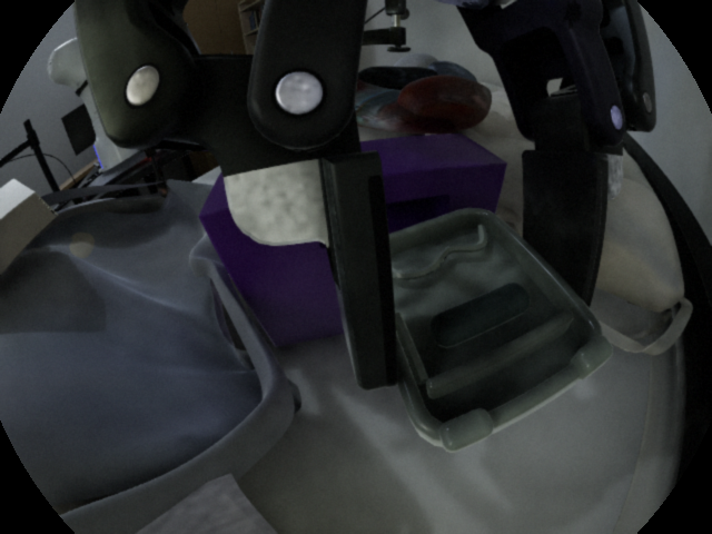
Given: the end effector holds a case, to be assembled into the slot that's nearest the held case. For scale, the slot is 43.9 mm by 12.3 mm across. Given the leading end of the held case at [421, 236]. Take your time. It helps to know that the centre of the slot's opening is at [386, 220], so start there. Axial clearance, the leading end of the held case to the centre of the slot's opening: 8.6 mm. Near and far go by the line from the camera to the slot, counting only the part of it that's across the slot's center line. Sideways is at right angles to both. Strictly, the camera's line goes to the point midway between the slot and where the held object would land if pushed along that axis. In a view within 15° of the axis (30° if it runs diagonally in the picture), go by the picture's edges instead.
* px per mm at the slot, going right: 3.2

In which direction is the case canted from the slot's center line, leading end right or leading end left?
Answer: left
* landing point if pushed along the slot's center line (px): [411, 220]

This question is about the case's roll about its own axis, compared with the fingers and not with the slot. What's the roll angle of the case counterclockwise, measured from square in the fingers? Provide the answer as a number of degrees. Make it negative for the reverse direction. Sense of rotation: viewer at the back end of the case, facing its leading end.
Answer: 11
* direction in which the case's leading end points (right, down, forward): [-0.20, -0.63, 0.75]

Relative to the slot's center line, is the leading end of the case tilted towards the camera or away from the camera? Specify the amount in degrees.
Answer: 4 degrees away

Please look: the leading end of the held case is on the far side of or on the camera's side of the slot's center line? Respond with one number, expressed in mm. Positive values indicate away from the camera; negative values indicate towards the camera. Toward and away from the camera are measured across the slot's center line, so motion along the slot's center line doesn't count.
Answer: 5
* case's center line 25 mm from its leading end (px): [460, 294]

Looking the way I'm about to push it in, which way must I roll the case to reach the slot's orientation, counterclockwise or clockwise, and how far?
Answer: Clockwise, 11°.

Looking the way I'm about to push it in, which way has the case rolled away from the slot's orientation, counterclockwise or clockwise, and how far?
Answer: Counterclockwise, 11°.
